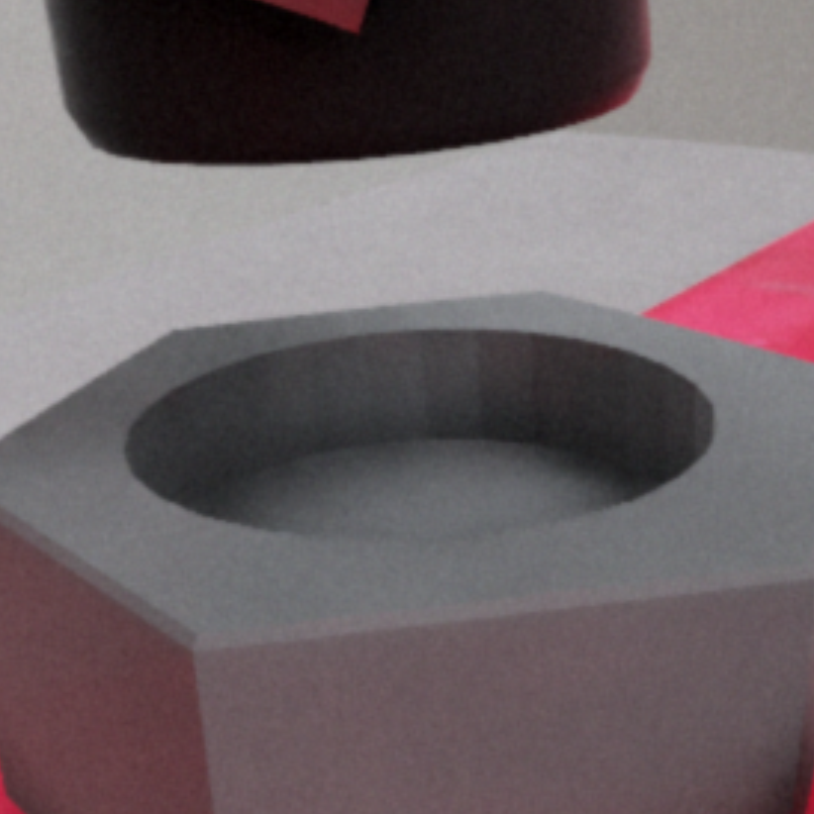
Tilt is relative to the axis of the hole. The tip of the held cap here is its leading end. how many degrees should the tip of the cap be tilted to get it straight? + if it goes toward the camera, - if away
+4°
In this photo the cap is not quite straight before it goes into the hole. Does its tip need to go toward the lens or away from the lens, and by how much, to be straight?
Toward the lens, 4°
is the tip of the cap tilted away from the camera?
yes
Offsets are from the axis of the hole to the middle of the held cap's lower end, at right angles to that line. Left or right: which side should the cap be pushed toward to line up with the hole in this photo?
right
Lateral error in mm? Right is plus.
-1.9 mm
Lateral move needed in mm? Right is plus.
1.9 mm
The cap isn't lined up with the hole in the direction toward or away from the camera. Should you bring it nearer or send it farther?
Nearer
